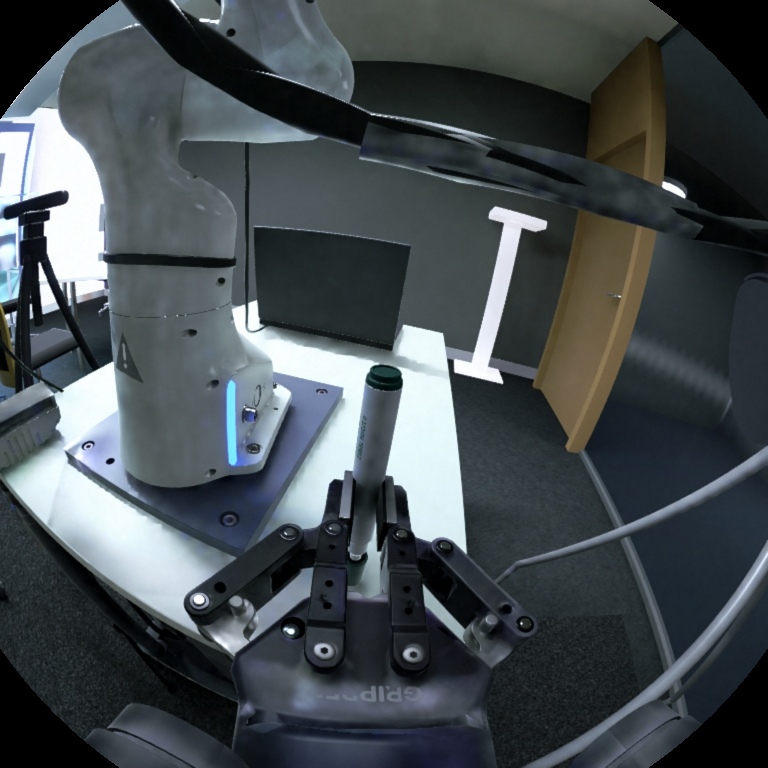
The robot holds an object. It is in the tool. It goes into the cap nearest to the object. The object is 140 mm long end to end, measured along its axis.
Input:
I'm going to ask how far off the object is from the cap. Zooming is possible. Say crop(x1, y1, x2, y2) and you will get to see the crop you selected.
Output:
crop(300, 510, 400, 610)
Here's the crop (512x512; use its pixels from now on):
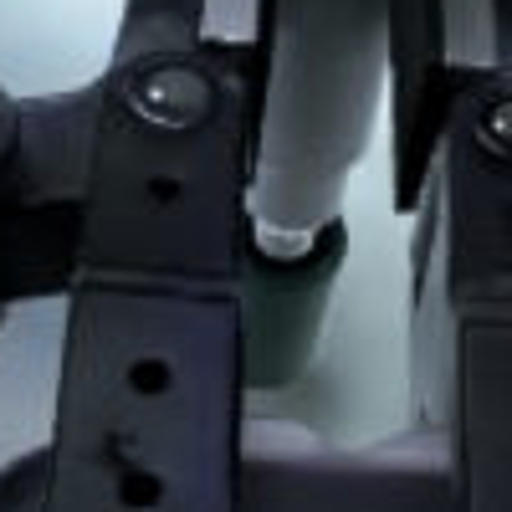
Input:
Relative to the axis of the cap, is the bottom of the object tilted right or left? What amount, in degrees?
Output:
1° right
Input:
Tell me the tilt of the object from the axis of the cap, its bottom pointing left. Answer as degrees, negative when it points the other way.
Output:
-1
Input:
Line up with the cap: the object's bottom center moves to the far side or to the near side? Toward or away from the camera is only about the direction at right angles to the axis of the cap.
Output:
far side
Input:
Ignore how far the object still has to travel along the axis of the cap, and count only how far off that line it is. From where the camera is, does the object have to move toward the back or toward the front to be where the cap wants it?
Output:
back
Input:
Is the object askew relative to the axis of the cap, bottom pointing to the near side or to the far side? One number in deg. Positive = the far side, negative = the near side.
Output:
0
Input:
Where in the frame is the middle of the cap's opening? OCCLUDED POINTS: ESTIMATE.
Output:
(285, 232)
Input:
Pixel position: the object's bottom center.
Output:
(281, 253)
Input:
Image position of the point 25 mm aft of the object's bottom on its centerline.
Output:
(299, 146)
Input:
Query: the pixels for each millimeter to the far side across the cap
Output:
5.7
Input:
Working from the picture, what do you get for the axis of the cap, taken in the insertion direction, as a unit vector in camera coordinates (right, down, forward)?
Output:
[-0.16, 0.90, 0.41]
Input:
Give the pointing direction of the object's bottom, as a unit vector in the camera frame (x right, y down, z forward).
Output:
[-0.15, 0.90, 0.42]
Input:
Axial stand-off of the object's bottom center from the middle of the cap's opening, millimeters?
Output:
3 mm
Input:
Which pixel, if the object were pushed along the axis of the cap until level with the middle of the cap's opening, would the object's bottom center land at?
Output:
(278, 267)
